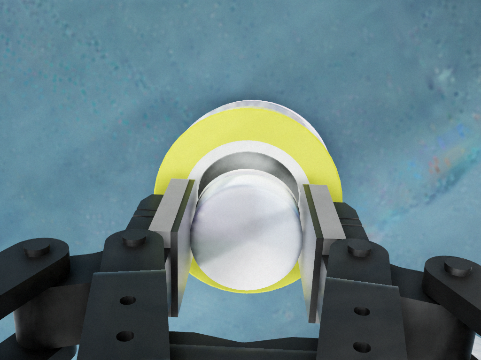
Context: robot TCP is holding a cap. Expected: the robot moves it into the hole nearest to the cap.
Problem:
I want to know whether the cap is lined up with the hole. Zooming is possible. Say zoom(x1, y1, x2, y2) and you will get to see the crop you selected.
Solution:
zoom(150, 100, 360, 310)
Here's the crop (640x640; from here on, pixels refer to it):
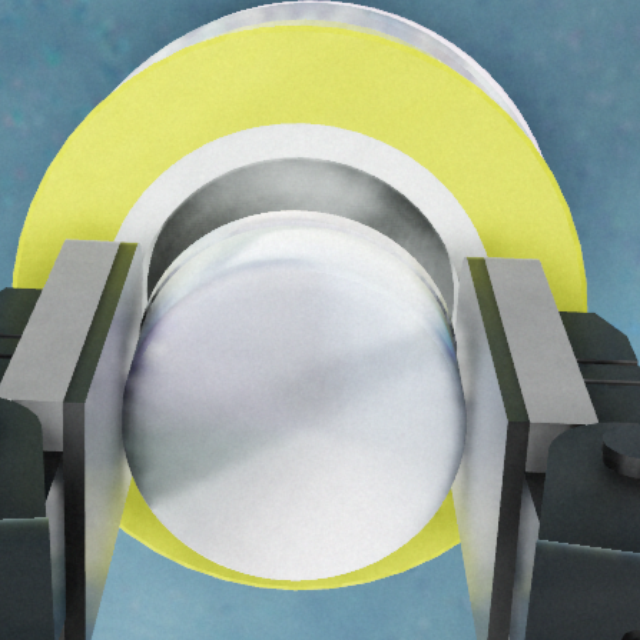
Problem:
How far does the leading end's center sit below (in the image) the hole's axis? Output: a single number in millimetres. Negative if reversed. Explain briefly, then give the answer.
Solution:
Leading end at x=297, y=353, hole at x=297, y=316
Gap along the axis ≈ 2.1 mm
Pushed straight in, it lands at x=297, y=348
Its miss has a component of 32.5 px toward the bottom of the picture
Scale that way ≈ 10.02 px/mm
Offset = 32.5 / 10.02 = 3.2 mm
Answer: 3.2
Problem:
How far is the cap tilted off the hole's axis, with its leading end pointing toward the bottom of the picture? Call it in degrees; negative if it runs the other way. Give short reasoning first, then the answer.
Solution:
Leading end at x=297, y=353
10 mm back along its center line: x=294, y=391
If it were straight, that would be at x=295, y=376
The difference has a component of 15.2 px toward the bottom of the picture
At about 10.72 px/mm, that's 15.2 / 10.72 = 1.4 mm
Its tail end leans asin(1.4 / 10) = 8° that way, so its leading end points toward the top of the picture
Answer: -8
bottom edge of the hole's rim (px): x=297, y=474
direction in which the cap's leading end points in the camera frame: [0.03, -0.29, 0.96]
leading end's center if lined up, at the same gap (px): x=297, y=320
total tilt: 8°
